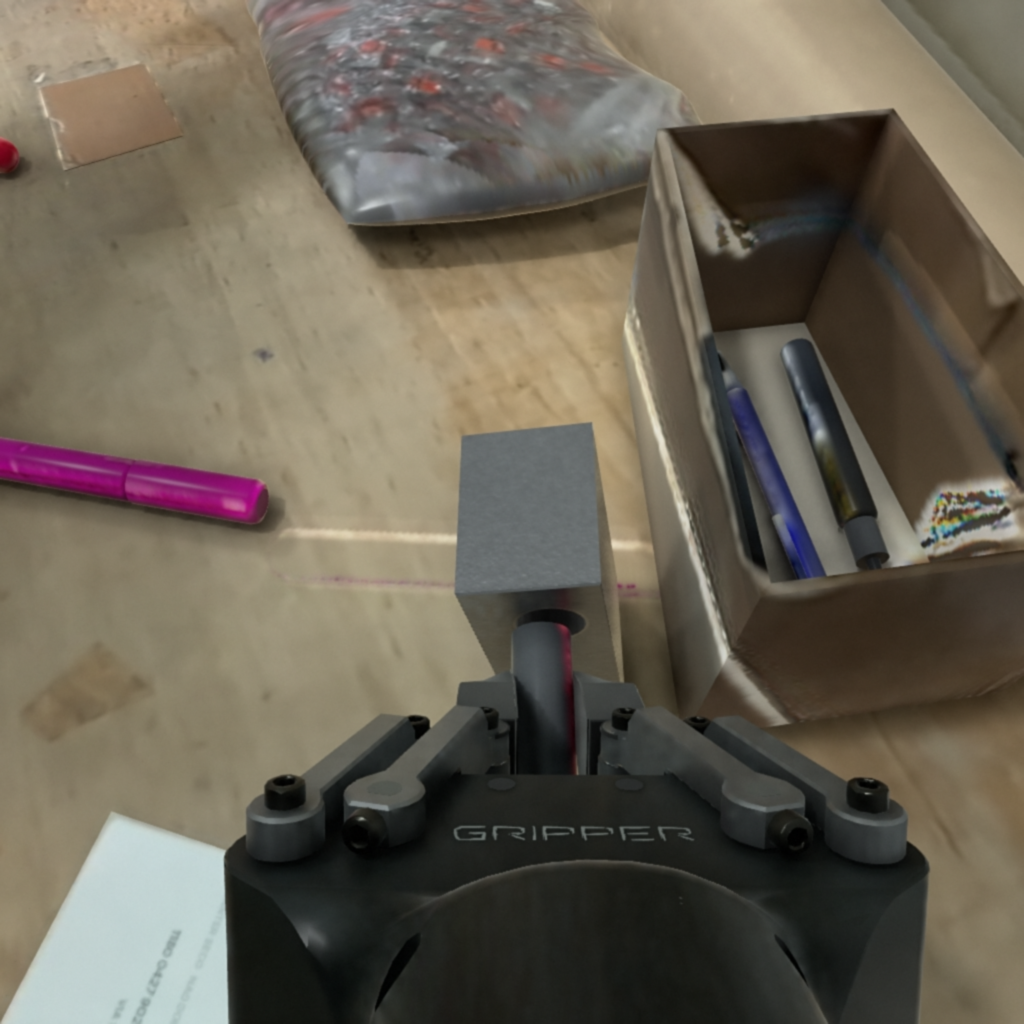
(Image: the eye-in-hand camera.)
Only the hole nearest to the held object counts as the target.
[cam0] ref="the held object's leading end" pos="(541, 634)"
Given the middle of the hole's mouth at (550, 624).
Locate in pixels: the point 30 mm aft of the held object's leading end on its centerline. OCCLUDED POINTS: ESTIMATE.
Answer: (543, 749)

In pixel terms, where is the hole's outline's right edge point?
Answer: (586, 623)

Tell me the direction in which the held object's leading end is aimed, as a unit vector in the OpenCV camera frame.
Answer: [0.00, -0.83, 0.55]

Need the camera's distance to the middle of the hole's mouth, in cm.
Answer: 22.9 cm

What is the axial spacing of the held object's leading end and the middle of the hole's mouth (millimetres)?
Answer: 3.0 mm

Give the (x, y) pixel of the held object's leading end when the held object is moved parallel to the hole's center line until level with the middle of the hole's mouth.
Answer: (541, 624)

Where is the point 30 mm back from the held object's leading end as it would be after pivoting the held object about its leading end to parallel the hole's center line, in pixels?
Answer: (543, 749)

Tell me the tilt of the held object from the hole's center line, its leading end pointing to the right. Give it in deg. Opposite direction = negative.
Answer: 0

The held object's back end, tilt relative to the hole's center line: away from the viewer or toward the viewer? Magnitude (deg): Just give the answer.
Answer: Toward, 1 degree
